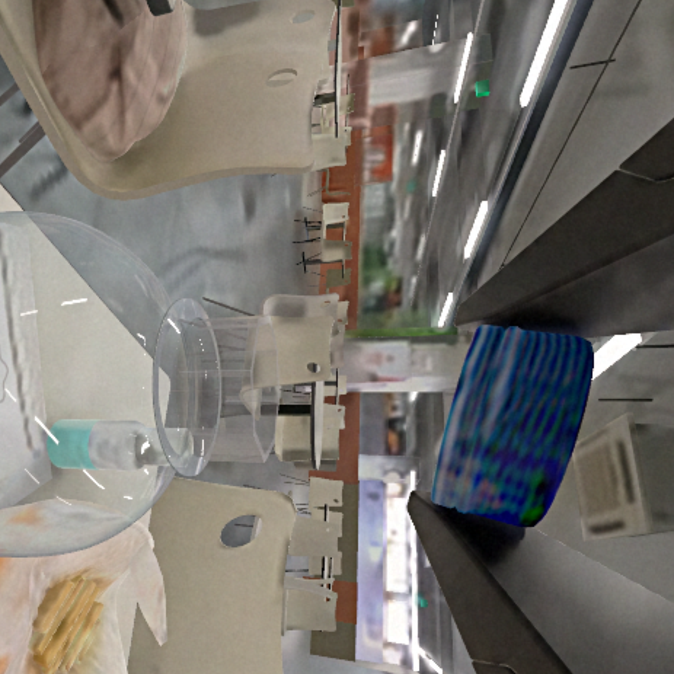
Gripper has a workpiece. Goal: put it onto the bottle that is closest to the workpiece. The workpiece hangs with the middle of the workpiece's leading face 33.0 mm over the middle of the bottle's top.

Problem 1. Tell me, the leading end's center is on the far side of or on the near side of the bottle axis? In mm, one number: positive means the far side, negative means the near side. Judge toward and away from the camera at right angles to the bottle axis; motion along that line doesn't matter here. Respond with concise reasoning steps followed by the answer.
Leading end at (455, 415), bottle at (267, 388)
Gap along the axis ≈ 33.0 mm
Pushed straight on, it lands at (273, 414)
Its miss has a component of 6.7 px to the far side
Scale that way ≈ 0.95 px/mm
Offset = 6.7 / 0.95 = 7.1 mm
Final answer: 7.1
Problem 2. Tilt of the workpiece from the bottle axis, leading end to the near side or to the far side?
Far side
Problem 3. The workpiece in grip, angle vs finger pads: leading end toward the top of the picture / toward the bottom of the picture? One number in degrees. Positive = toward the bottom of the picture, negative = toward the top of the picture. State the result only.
0
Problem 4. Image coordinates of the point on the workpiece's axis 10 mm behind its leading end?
(520, 429)
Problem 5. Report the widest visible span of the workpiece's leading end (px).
184 px
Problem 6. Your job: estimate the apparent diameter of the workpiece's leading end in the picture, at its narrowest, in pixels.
13 px
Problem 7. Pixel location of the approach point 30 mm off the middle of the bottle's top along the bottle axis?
(446, 387)
